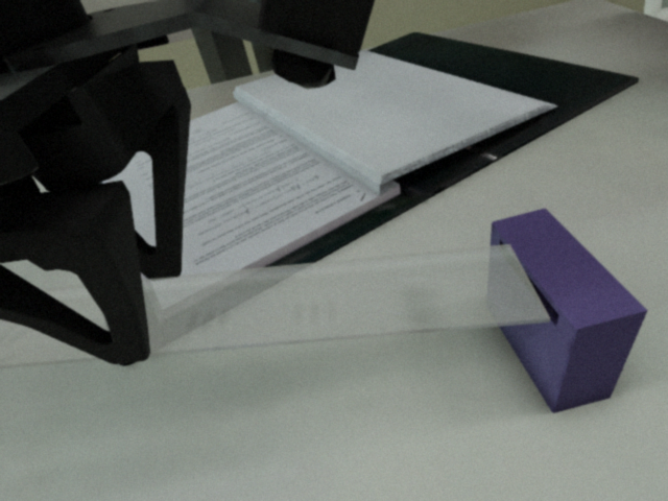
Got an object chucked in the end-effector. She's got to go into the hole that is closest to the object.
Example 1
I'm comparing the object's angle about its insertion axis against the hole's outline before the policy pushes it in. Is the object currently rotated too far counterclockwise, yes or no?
Yes.

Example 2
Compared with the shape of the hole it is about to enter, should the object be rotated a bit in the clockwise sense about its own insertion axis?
Yes

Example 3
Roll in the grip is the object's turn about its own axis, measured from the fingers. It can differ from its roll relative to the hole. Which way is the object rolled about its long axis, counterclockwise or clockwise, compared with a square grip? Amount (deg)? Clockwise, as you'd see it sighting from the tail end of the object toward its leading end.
1° counterclockwise

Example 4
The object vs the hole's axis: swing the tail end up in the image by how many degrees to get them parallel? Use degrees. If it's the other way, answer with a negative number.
-10

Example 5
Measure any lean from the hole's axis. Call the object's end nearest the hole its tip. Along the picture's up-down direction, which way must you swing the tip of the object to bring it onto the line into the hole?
Upward

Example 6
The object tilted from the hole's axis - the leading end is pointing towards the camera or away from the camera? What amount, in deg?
3° towards

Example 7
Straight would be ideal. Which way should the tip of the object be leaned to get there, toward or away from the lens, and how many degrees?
Away from the lens, 3°

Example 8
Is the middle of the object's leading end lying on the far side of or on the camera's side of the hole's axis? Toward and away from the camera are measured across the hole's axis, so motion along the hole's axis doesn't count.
Camera's side

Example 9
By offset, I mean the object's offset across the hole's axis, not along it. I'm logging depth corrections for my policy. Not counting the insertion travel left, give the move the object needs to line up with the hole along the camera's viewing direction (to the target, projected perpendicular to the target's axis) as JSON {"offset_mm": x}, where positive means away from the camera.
{"offset_mm": 16.4}
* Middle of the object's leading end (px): [527, 279]
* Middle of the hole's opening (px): [525, 279]
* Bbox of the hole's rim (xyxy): [499, 239, 559, 327]
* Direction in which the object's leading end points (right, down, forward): [0.99, -0.10, -0.05]
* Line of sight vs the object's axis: 70°
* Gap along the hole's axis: 6.2 mm
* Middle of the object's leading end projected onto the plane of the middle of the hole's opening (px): [542, 275]
